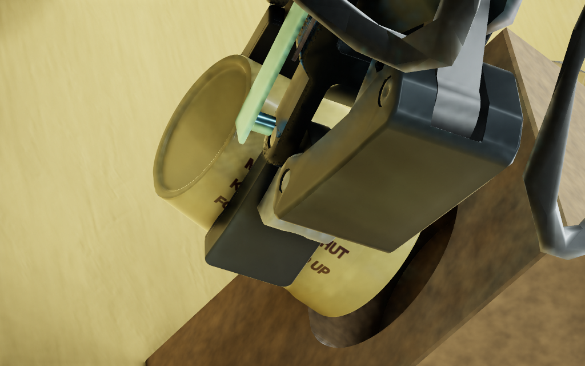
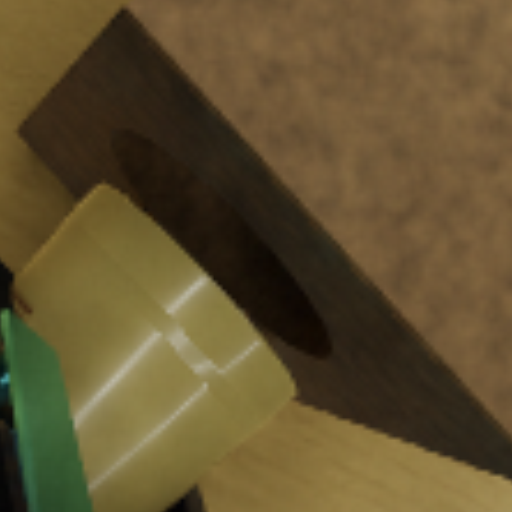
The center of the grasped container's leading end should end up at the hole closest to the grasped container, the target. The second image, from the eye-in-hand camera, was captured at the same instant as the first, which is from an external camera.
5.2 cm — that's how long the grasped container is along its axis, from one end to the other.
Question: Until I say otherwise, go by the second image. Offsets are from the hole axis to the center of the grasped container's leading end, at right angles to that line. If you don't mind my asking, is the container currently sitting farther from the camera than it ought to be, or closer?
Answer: closer
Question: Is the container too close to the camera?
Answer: Yes.
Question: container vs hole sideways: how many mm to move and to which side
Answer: 3 mm, left
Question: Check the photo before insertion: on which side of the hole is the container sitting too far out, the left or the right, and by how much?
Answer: The right, 3 mm
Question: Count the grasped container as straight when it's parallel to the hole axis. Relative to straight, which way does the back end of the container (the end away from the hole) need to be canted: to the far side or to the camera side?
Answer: Camera side
